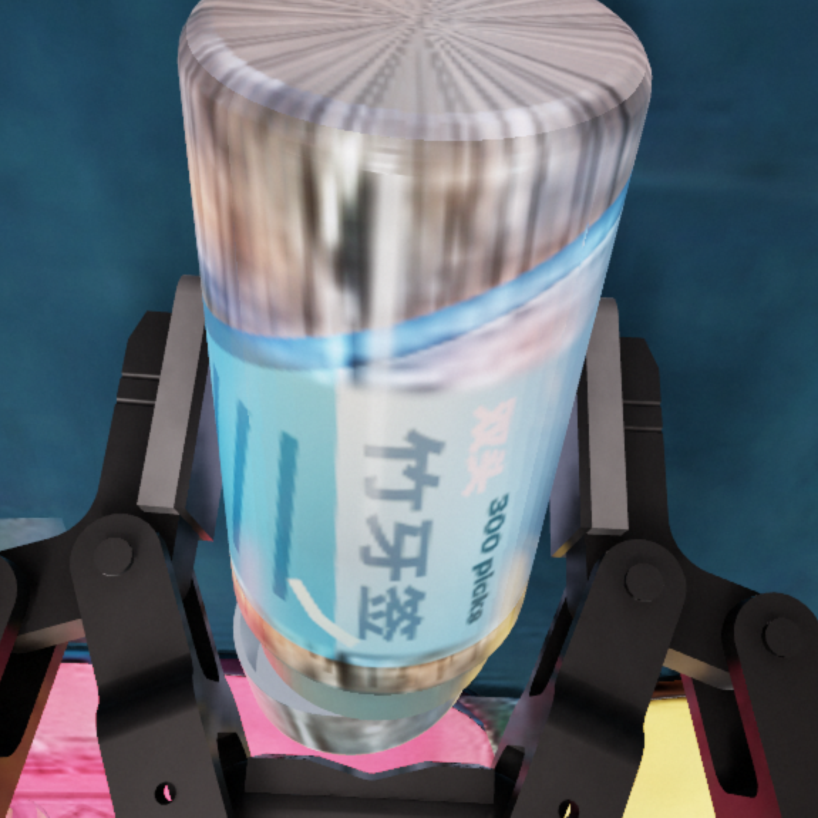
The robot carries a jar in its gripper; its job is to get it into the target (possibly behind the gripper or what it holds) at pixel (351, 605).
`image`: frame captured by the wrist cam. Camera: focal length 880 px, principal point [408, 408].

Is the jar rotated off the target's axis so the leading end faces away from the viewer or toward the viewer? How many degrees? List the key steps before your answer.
Leading end at [377, 606]
50 mm back along its center line: [390, 427]
If it were straight, that would be at [337, 415]
The difference has a component of 19.3 px toward the viewer
At about 4.24 px/mm, that's 19.3 / 4.24 = 4.6 mm
Its back end leans asin(4.6 / 50) = 5° that way, so its leading end points away from the viewer
=> away, 5°

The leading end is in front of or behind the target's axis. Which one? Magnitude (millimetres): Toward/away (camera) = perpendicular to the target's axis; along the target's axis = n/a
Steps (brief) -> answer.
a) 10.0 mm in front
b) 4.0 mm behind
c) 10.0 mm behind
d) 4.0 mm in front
Leading end at [377, 606], target at [351, 605]
Gap along the axis ≈ 11.1 mm
Pushed straight in, it lands at [384, 638]
Its miss has a component of 39.9 px toward the viewer
Scale that way ≈ 4.01 px/mm
Offset = 39.9 / 4.01 = 10.0 mm
=> a

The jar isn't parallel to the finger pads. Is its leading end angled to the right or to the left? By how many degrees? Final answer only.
left, 1°

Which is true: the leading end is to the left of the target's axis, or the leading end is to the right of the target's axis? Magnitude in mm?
right, 5.1 mm

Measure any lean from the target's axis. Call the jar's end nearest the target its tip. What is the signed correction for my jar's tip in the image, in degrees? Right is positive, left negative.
9°

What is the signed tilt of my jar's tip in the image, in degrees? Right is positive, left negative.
-9°
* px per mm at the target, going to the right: 4.8
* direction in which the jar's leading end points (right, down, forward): [-0.06, 0.71, 0.70]
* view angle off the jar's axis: 33°
